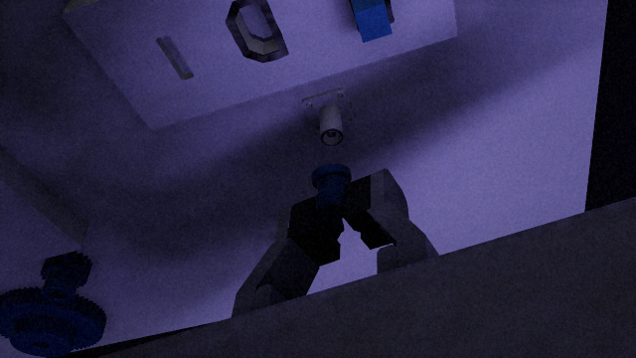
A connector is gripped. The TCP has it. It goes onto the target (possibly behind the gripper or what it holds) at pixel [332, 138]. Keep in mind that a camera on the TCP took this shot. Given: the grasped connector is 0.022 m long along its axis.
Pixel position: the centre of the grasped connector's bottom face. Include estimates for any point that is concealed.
(330, 173)
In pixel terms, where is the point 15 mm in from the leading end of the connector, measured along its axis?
(336, 212)
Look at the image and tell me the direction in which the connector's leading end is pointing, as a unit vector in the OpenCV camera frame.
[-0.11, -0.86, 0.50]
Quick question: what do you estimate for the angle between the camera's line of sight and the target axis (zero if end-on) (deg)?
42
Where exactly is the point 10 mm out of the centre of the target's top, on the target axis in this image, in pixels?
(333, 157)
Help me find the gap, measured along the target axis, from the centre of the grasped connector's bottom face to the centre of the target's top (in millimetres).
17.8
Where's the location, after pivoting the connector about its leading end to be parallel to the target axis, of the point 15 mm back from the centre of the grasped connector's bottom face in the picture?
(333, 207)
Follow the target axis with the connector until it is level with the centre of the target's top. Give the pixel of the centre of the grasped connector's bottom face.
(327, 138)
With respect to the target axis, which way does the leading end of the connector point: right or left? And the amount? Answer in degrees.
3° left
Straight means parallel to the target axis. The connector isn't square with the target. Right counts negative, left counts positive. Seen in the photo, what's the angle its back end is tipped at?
-3°
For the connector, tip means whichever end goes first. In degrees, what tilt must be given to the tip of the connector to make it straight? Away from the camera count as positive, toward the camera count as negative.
+13°
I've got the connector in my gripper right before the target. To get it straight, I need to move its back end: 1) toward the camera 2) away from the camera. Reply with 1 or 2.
1
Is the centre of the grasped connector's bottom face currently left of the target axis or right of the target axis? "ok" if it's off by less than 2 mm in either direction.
ok
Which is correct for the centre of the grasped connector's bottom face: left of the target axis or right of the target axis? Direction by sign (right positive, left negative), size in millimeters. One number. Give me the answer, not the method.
-1.6
